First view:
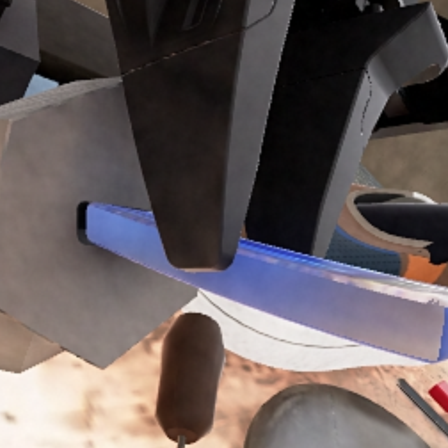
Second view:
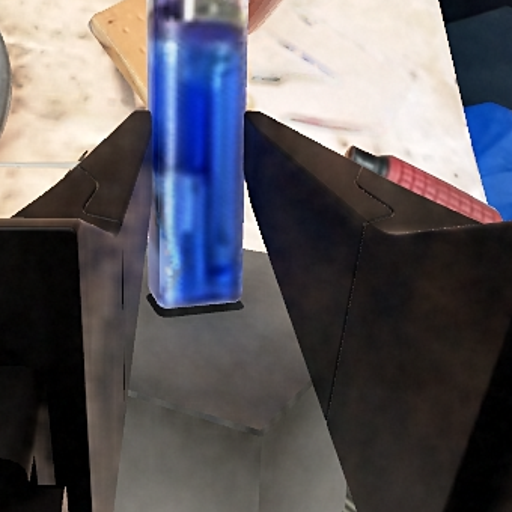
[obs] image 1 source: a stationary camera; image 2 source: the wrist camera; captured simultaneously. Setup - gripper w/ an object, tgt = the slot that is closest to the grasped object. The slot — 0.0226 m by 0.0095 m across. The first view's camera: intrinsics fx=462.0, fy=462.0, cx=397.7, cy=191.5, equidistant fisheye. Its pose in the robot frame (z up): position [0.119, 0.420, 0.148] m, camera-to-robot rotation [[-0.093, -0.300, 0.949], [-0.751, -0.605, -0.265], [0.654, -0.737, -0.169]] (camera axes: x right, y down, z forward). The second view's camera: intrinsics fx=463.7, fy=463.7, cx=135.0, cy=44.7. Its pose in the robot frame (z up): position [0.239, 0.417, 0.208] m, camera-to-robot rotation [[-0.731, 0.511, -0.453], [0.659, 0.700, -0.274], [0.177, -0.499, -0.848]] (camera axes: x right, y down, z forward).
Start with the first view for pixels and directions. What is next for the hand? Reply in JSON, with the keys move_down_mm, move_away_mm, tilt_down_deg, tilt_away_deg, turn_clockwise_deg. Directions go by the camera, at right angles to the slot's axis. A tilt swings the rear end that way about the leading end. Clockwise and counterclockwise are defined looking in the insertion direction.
{"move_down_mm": 0.5, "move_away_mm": -0.1, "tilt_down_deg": 0, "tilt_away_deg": -2, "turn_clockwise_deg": -2}
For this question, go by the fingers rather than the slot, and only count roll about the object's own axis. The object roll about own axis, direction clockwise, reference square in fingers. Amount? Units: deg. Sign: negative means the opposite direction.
-9
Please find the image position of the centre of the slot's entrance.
[116, 226]
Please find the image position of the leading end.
[119, 225]
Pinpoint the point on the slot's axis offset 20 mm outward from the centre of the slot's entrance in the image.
[167, 244]
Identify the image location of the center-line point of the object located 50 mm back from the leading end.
[293, 282]
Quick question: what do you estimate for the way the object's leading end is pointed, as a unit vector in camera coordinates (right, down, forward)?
[-0.92, -0.14, 0.37]
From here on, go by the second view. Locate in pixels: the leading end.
[194, 297]
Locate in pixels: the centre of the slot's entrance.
[194, 301]
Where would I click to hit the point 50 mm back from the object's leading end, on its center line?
[196, 92]
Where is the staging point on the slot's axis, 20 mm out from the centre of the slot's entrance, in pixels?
[197, 221]
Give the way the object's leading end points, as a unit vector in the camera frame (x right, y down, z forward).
[0.00, 1.00, 0.07]
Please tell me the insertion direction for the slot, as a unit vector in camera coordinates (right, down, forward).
[-0.03, 1.00, 0.08]
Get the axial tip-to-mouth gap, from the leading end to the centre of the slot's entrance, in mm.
1.2 mm
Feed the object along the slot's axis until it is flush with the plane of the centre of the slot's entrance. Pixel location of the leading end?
[194, 302]
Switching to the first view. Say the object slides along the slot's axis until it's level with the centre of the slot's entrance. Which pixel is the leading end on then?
[116, 224]
